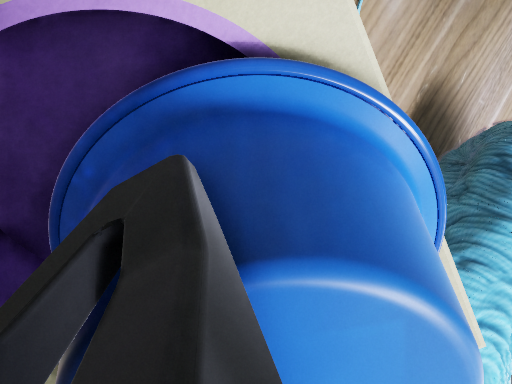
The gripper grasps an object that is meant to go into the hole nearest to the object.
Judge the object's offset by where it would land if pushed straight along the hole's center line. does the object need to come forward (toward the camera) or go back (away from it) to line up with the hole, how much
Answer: forward, 4.6 mm
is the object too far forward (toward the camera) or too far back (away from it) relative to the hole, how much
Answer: too far back, 4.6 mm
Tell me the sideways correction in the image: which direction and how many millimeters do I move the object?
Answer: Left, 26.8 mm
